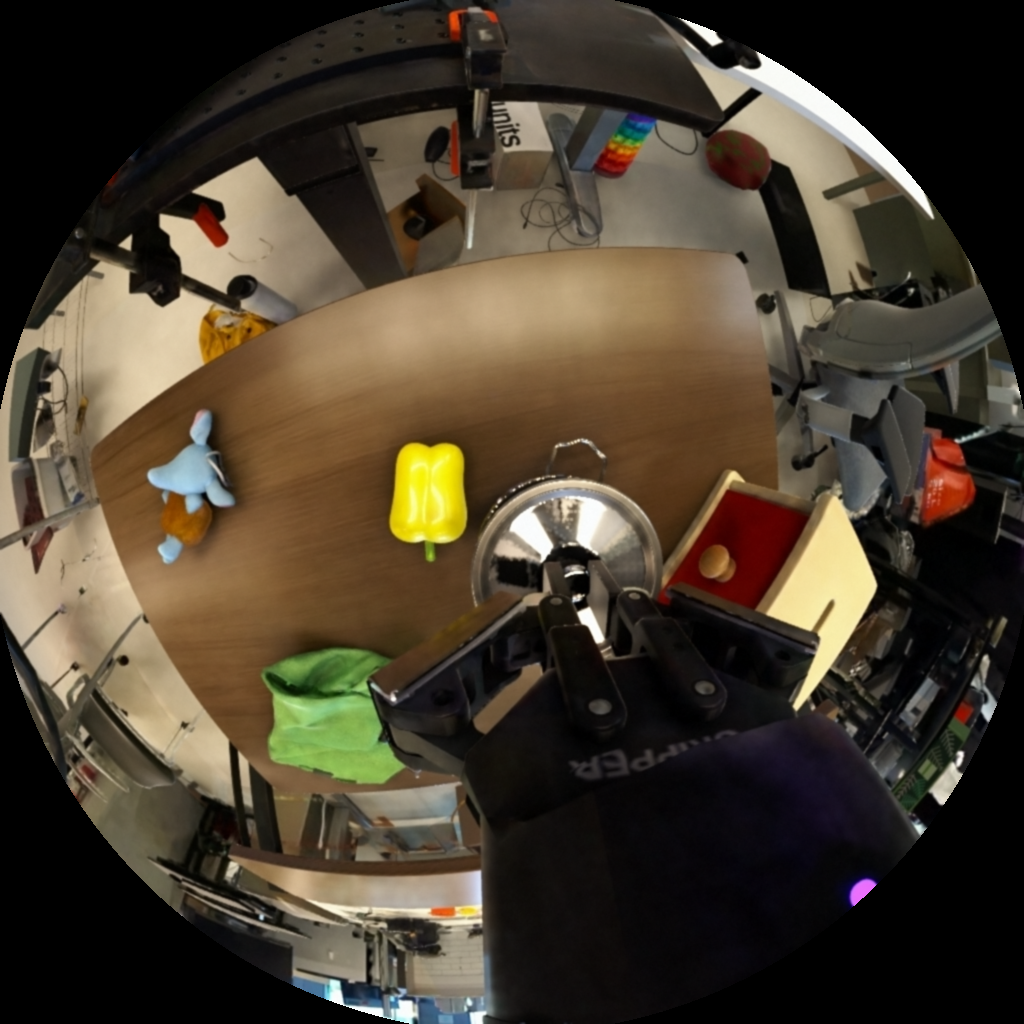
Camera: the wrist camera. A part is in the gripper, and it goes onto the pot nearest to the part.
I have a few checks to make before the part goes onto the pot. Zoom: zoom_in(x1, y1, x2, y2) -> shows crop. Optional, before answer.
zoom_in(390, 390, 690, 690)
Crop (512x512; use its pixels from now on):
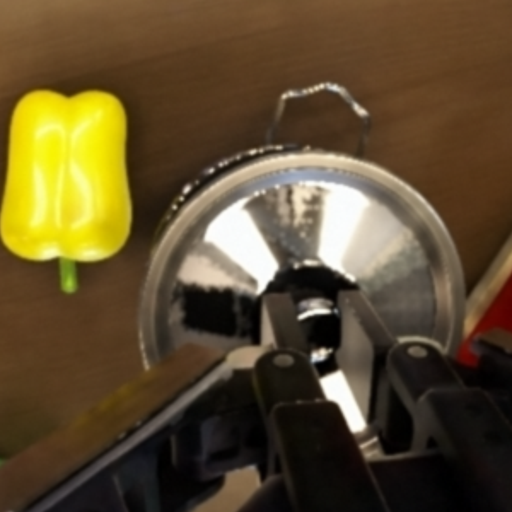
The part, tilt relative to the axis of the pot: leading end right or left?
right
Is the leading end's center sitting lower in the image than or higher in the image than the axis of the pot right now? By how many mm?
6 mm higher
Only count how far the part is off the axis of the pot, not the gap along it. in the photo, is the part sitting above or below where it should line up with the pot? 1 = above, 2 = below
1
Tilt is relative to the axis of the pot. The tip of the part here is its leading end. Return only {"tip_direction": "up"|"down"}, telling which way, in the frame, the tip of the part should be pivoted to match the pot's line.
{"tip_direction": "up"}
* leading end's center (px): (307, 320)
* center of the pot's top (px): (283, 282)
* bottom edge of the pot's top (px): (277, 399)
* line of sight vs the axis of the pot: 26.9 degrees
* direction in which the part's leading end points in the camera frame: [-0.02, -0.07, 1.00]
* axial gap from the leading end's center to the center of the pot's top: 44 mm
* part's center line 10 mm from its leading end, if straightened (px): (317, 335)
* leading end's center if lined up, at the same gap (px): (321, 336)
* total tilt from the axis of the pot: 13.1 degrees
